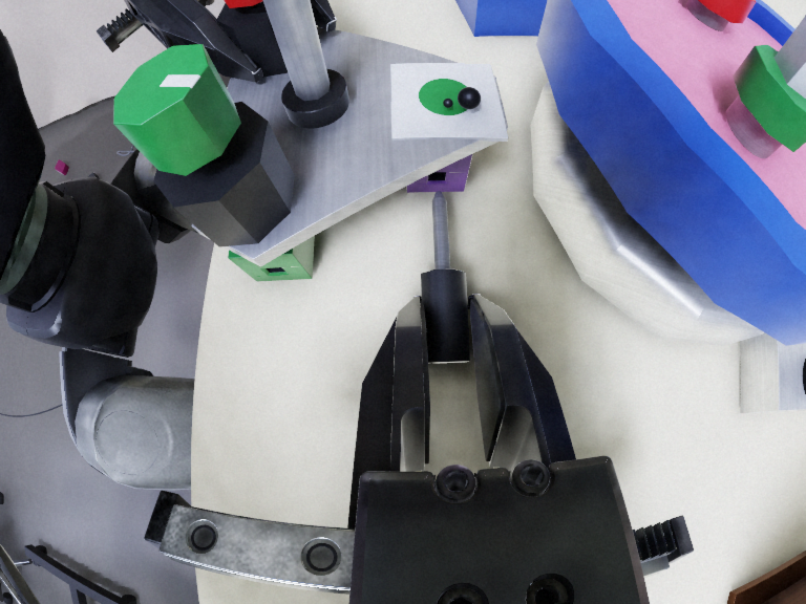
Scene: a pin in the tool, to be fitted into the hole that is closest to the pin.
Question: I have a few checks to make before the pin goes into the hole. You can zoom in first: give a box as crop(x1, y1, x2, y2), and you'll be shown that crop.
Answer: crop(350, 130, 500, 280)
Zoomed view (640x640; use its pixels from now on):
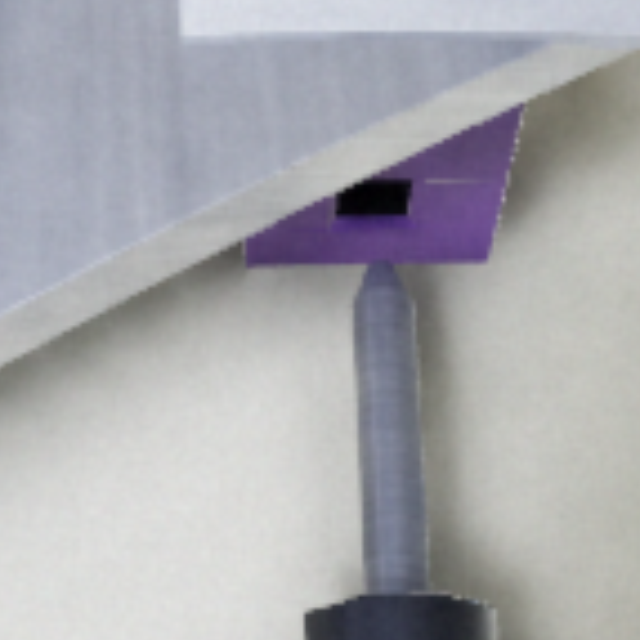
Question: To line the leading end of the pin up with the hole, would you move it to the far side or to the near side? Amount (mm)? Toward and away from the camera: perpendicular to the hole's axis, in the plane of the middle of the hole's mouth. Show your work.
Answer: Leading end at x=380, y=263, hole at x=374, y=203
Gap along the axis ≈ 8.4 mm
Pushed straight in, it lands at x=373, y=177
Its miss has a component of 26.1 px to the near side
Scale that way ≈ 6.5 px/mm
Offset = 26.1 / 6.5 = 4.0 mm
Answer: far side, 4.0 mm
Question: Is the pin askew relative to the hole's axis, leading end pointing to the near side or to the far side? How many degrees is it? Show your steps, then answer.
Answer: Leading end at x=380, y=263
30 mm back along its center line: x=398, y=626
If it were straight, that would be at x=403, y=618
The difference has a component of 8.6 px to the far side
At about 4.22 px/mm, that's 8.6 / 4.22 = 2.0 mm
Its rear end leans asin(2.0 / 30) = 4° that way, so its leading end points to the near side
Answer: near side, 4°
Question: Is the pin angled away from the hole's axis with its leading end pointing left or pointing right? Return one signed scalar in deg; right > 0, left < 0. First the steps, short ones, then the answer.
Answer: Leading end at x=380, y=263
30 mm back along its center line: x=398, y=626
If it were straight, that would be at x=403, y=618
The difference has a component of 5.0 px left
At about 13.55 px/mm, that's 5.0 / 13.55 = 0.4 mm
Its rear end leans asin(0.4 / 30) = 1° that way, so its leading end points right
Answer: 1
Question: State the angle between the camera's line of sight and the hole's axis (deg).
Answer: 57°
